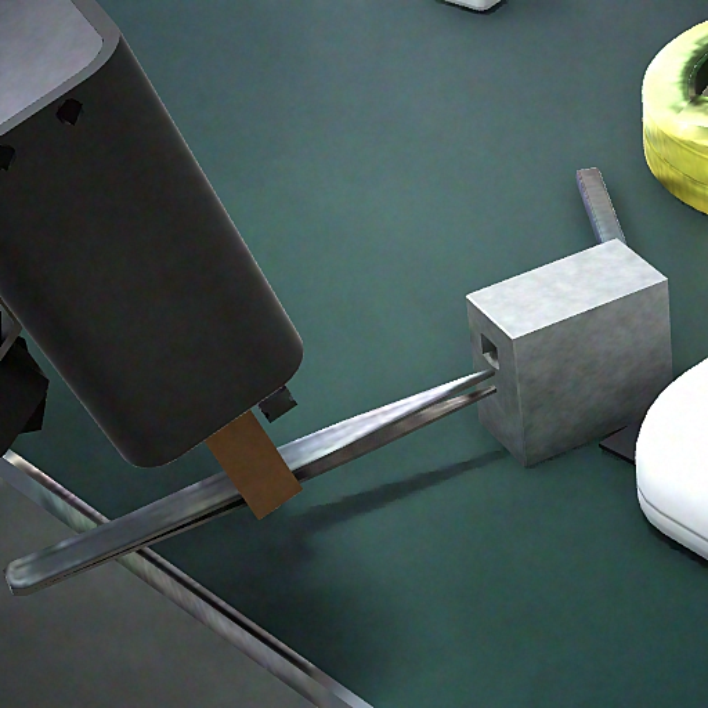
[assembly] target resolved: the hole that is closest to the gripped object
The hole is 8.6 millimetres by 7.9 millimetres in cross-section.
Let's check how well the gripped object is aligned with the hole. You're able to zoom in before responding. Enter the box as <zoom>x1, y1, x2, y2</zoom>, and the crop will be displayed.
<zoom>370, 270, 560, 460</zoom>
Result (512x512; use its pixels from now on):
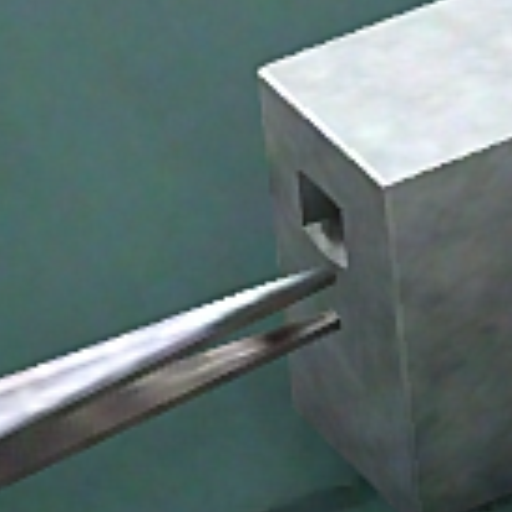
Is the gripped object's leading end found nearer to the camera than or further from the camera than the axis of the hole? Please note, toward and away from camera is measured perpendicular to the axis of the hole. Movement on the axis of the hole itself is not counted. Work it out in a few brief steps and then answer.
Leading end at (335, 295), hole at (322, 220)
Gap along the axis ≈ 2.4 mm
Pushed straight in, it lands at (356, 287)
Its miss has a component of 7.9 px nearer to the camera
Scale that way ≈ 3.87 px/mm
Offset = 7.9 / 3.87 = 2.0 mm
So: nearer
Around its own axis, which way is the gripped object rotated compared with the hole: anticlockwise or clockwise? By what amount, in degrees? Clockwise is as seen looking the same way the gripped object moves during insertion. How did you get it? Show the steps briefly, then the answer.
Across its leading end, its midline runs from (331, 268) to (338, 322)
Matched to the hole, that would run from (329, 266) to (340, 325)
So it's rolled about 6° clockwise
So: 6 deg clockwise
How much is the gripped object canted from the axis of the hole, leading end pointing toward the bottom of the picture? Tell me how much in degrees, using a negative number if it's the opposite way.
-1
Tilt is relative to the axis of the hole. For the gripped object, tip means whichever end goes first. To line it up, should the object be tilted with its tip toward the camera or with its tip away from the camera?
Tilt it 6° with its tip away from the camera.
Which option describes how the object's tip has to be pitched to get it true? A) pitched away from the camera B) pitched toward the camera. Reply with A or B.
A
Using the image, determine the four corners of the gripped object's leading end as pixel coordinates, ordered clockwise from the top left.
(326, 263), (335, 274), (343, 328), (334, 317)
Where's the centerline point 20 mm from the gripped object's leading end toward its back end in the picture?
(143, 375)
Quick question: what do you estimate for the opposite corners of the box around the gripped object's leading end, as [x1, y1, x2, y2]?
[326, 263, 343, 328]
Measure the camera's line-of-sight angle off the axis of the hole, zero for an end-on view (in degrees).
69
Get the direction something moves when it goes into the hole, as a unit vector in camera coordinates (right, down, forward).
[0.89, -0.34, 0.31]
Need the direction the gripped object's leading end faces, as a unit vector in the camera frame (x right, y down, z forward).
[0.90, -0.37, 0.22]
